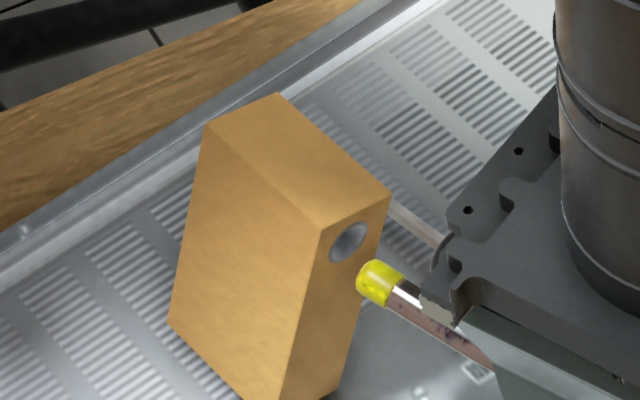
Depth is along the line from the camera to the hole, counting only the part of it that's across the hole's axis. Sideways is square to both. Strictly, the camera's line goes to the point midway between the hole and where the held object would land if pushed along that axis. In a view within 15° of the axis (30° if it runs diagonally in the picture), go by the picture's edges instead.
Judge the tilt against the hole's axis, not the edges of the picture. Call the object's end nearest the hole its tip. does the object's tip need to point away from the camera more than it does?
yes
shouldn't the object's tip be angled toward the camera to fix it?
no
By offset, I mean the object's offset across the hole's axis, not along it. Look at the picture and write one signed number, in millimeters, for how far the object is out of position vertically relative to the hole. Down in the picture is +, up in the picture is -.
+3 mm
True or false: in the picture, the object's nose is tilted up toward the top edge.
False
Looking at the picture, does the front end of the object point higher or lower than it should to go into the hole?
lower
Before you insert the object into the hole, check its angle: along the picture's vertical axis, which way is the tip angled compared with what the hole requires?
Down
